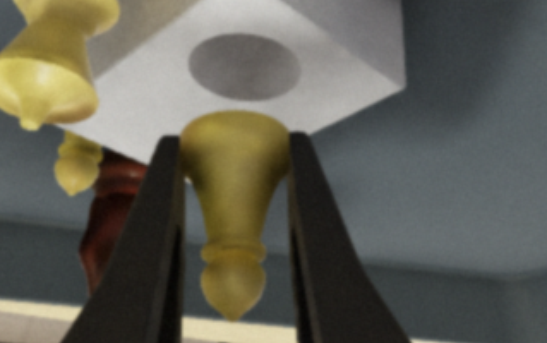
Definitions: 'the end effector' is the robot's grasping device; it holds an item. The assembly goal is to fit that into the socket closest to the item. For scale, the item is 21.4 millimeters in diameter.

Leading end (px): (236, 139)
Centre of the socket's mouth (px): (245, 69)
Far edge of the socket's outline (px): (241, 100)
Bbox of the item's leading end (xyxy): [179, 108, 292, 167]
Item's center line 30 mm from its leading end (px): (233, 295)
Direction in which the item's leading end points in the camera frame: [-0.05, -0.83, 0.56]
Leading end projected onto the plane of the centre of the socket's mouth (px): (243, 69)

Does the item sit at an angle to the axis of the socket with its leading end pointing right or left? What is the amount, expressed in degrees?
Left, 4.0°

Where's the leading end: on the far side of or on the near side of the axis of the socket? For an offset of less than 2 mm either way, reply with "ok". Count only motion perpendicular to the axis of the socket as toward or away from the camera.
ok
